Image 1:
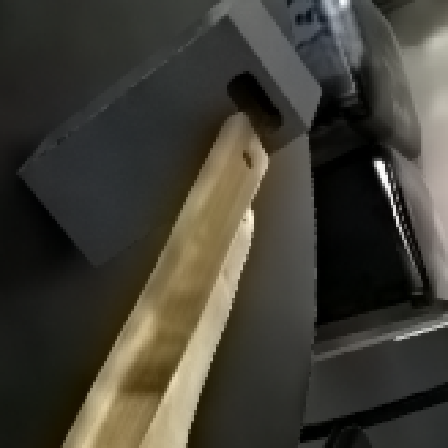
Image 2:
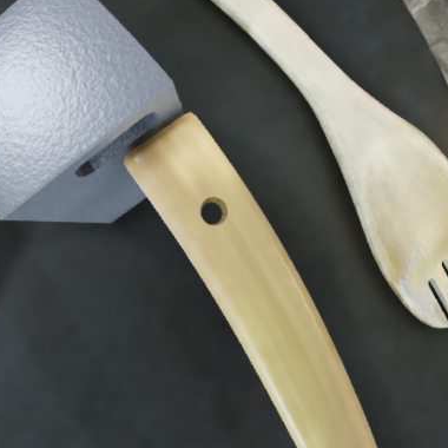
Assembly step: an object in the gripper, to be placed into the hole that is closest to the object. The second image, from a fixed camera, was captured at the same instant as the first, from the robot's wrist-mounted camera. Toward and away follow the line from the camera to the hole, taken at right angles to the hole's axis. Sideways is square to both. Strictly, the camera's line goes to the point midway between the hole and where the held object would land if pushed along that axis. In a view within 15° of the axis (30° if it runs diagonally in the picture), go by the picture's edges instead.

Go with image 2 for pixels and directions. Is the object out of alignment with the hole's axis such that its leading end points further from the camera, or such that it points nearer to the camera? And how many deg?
0°
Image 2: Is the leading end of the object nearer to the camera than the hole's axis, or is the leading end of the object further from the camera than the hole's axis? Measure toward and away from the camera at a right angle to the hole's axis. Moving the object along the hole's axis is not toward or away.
Further
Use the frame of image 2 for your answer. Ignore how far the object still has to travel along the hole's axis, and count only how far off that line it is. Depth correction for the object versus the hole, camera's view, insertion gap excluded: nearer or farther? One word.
nearer
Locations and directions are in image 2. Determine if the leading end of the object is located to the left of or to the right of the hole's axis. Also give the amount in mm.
Right, 7.8 mm
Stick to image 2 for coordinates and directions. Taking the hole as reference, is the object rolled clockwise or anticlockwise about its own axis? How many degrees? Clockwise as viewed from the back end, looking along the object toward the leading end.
Clockwise, 9°
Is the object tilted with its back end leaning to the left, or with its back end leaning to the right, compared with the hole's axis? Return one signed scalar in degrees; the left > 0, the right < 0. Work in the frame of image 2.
0
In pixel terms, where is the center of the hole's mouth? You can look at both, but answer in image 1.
(254, 104)
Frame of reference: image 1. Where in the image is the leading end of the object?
(248, 139)
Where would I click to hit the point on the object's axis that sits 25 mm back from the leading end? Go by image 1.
(234, 171)
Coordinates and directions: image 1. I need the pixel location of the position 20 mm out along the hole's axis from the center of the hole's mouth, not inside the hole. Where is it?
(244, 128)
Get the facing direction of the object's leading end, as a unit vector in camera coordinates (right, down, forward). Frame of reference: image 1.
[0.30, -0.56, 0.77]
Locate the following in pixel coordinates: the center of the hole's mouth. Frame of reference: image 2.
(117, 145)
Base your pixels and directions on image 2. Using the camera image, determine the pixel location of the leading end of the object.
(156, 134)
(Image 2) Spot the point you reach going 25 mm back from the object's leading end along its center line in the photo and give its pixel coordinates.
(224, 233)
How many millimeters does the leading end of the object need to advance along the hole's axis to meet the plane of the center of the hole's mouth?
1.1 mm
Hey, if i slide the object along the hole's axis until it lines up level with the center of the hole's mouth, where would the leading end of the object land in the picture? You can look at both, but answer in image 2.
(153, 130)
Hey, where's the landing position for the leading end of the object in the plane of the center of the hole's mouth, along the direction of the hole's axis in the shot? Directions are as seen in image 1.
(248, 138)
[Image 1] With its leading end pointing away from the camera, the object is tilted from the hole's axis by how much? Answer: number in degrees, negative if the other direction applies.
0
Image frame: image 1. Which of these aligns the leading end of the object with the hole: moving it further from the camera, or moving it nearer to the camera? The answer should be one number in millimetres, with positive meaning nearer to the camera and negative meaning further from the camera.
10.4
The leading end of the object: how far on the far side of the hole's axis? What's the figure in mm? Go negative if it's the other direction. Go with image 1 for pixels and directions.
10.4
